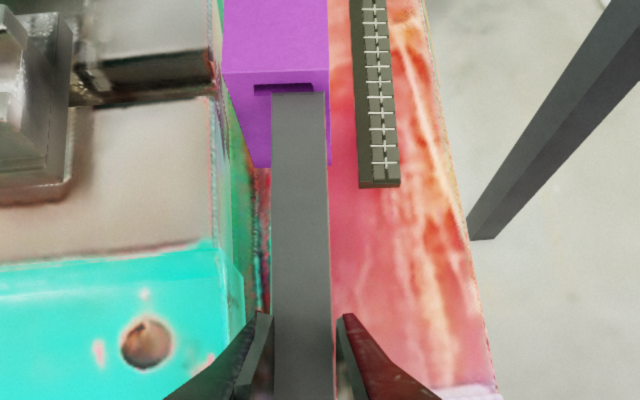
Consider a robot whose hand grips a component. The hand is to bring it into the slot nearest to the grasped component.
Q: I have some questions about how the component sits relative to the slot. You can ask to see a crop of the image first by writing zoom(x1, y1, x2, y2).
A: zoom(200, 30, 450, 280)
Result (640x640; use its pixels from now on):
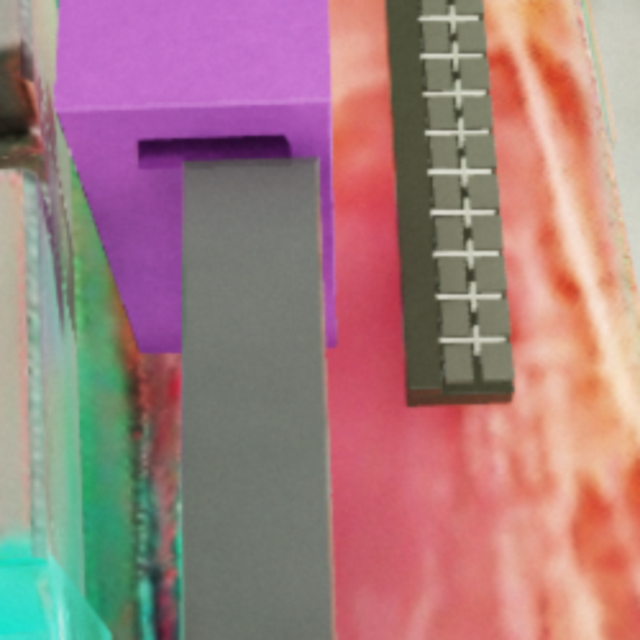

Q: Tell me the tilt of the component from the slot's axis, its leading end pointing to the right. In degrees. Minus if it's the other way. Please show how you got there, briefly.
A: Leading end at x=250, y=162
50 mm back along its center line: x=257, y=547
If it were straight, that would be at x=254, y=549
The difference has a component of 3.0 px to the right
At about 8.91 px/mm, that's 3.0 / 8.91 = 0.3 mm
Its back end leans asin(0.3 / 50) = 0° that way
Answer: 0

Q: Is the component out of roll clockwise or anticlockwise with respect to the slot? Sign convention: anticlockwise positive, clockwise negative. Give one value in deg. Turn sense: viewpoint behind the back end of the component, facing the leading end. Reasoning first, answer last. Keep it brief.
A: Across its leading end, its midline runs from x=182, y=164 to x=318, y=160
Matched to the slot, that would run from x=182, y=165 to x=318, y=159
So it's rolled about 1° clockwise
Answer: -1

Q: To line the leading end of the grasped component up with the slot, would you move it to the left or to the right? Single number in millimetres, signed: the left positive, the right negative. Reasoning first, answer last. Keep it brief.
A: Leading end at x=250, y=162, slot at x=212, y=152
Gap along the axis ≈ 0.6 mm
Pushed straight in, it lands at x=250, y=158
Its miss has a component of 38.4 px to the right
Scale that way ≈ 8.05 px/mm
Offset = 38.4 / 8.05 = 4.8 mm
Answer: 4.8
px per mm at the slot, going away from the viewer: 4.3
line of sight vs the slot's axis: 58 degrees
